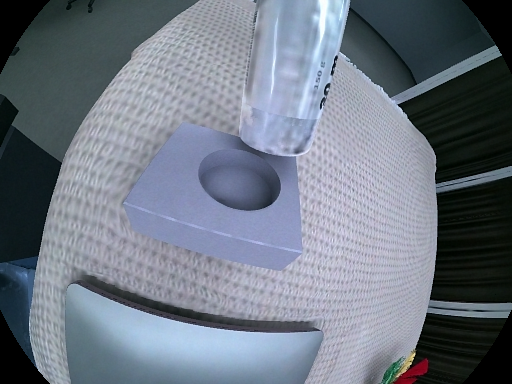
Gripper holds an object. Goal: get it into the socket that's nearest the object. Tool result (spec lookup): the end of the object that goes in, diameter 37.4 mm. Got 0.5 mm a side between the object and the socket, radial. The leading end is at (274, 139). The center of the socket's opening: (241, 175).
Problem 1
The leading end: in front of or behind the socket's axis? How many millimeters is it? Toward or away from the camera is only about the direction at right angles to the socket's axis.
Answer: 22.9 mm behind
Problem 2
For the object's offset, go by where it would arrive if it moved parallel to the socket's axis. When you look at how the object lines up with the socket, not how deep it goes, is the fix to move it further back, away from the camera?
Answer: No
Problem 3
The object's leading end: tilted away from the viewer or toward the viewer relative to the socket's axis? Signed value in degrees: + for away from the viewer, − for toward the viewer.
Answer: -6.5
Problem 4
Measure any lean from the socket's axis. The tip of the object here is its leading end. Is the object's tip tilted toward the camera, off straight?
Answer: Yes.
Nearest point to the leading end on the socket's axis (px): (247, 157)
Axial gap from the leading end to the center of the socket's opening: 10.5 mm
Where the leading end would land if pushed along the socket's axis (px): (268, 155)
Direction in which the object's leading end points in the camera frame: [-0.15, 0.77, 0.62]
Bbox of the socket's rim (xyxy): [198, 149, 280, 210]
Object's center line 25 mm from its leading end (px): (285, 92)
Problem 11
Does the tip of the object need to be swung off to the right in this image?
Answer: No.
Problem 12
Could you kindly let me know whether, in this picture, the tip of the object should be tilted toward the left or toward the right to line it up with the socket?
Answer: The tip should be tilted toward the left.
